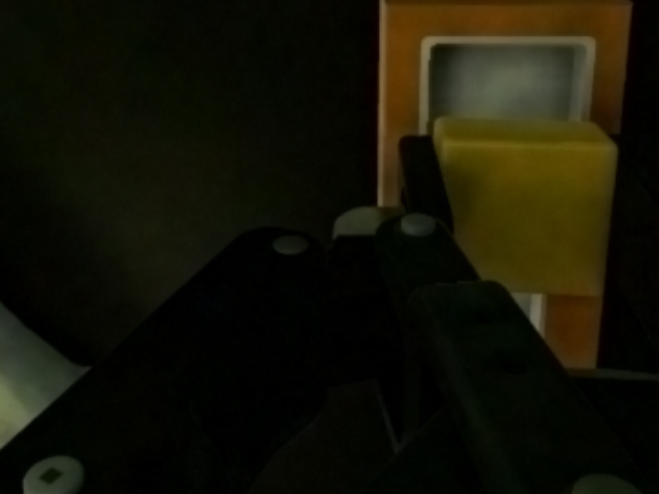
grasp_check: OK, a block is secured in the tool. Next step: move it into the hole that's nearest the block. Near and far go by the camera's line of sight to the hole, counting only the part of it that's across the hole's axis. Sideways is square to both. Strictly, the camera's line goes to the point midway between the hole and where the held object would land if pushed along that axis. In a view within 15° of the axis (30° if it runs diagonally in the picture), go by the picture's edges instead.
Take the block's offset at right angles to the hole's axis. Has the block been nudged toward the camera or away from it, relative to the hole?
Away from it
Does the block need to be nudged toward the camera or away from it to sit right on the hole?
Toward it
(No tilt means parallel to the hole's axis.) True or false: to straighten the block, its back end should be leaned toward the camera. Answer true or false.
false
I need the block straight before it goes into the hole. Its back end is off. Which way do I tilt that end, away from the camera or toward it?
Away from the camera.
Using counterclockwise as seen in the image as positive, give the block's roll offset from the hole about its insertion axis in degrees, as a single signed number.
-2
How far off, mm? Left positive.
6 mm
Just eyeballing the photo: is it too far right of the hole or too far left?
It's too far left.
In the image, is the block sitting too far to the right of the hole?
No
